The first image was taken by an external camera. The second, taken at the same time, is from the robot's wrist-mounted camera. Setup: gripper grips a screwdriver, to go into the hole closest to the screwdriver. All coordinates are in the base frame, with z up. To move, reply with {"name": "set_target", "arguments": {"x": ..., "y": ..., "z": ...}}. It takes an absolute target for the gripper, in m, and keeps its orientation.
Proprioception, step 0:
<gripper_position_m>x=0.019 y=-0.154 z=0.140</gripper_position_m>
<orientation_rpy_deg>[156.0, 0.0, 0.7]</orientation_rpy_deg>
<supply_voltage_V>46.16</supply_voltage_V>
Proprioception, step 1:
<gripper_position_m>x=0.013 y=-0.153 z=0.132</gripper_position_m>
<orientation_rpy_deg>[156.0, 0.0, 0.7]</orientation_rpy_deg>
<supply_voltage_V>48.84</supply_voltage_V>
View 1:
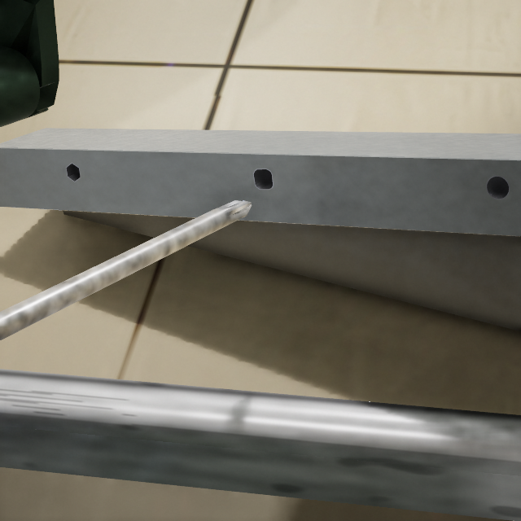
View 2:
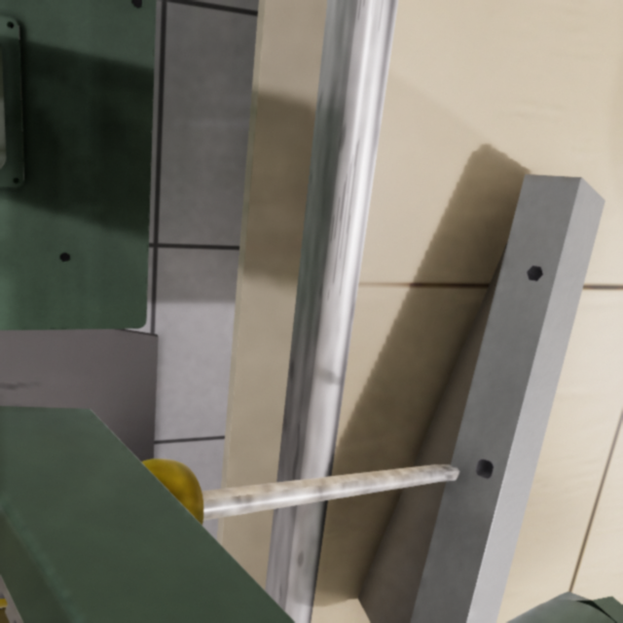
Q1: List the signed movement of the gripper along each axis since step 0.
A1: x=-0.006 y=0.001 z=-0.008
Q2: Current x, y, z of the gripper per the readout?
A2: x=0.013 y=-0.153 z=0.132
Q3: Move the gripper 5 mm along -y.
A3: {"name": "set_target", "arguments": {"x": 0.013, "y": -0.158, "z": 0.132}}
